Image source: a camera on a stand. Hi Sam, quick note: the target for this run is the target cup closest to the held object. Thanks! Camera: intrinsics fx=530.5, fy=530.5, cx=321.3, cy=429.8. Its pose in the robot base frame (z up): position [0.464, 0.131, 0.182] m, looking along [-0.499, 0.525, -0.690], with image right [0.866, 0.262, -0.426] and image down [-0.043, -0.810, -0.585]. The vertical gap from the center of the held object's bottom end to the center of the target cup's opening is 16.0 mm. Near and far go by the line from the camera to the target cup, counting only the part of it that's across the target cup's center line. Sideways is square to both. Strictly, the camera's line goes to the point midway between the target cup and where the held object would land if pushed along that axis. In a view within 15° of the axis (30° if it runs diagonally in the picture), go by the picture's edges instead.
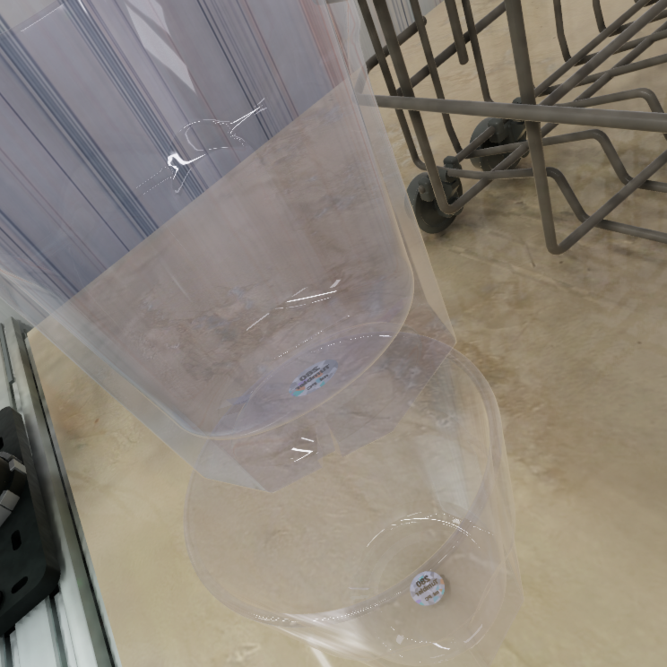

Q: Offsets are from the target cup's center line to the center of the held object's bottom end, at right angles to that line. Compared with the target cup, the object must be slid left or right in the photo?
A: Left
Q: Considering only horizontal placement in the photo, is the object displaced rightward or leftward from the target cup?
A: It's displaced rightward.
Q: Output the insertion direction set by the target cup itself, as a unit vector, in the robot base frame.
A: [0.00, 0.00, -1.00]
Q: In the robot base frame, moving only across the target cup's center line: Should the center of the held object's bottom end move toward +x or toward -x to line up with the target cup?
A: -x
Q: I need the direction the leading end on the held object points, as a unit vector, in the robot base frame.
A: [0.16, -0.20, -0.97]
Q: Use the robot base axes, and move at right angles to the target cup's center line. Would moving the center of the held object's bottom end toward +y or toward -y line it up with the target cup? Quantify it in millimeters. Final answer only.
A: -y, 6.6 mm
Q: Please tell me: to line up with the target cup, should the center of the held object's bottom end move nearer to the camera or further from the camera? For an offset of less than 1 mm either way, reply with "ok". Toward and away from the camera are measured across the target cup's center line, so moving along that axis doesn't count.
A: Nearer
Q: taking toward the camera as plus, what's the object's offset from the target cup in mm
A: -1.7 mm
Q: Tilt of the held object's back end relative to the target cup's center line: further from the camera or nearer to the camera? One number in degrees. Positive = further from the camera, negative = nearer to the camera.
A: +15
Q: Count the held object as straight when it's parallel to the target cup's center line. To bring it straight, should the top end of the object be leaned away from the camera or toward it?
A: Lean it 15 degrees toward the camera.
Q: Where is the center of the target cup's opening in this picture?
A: (324, 453)
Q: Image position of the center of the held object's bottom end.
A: (320, 388)
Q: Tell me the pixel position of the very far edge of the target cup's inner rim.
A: (272, 374)
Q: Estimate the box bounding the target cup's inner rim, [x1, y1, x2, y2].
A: [189, 336, 488, 613]
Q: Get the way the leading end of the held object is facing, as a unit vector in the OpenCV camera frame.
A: [0.50, 0.72, 0.48]
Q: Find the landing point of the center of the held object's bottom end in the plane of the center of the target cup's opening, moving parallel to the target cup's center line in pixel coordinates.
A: (348, 430)
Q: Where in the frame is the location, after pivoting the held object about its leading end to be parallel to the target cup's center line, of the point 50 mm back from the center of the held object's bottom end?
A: (185, 187)
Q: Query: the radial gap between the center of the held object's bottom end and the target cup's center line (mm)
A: 8.1 mm
